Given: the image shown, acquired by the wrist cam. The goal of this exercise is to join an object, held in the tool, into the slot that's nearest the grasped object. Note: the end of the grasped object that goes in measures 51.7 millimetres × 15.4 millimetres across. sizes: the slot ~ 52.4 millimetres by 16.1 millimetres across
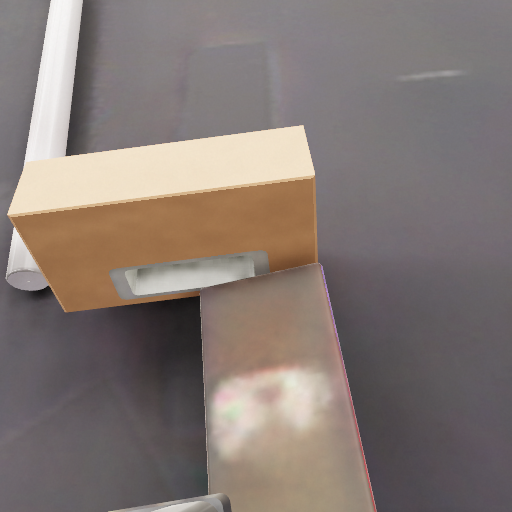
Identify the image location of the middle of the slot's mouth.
[191, 275]
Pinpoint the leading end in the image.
[262, 283]
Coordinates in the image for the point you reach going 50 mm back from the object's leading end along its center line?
[277, 395]
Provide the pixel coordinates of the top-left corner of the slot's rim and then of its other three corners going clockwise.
[123, 270], [252, 254], [256, 280], [134, 295]
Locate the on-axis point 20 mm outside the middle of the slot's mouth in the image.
[191, 314]
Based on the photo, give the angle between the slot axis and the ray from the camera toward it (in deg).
48 degrees
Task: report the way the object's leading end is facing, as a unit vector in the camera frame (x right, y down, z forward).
[-0.10, -0.78, 0.62]
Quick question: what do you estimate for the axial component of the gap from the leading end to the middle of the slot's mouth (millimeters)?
2.1 mm
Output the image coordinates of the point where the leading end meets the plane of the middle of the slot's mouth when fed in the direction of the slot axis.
[262, 279]
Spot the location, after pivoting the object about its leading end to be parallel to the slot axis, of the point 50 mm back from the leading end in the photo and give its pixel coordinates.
[274, 389]
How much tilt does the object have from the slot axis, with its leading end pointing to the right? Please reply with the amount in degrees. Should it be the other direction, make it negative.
-1
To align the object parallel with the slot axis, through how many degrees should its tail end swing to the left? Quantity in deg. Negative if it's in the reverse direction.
1
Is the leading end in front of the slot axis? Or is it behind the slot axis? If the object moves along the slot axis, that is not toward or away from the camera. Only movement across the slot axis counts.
Behind
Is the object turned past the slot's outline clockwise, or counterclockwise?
counterclockwise
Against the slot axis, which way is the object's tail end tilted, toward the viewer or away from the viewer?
Away
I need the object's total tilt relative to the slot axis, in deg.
5 degrees
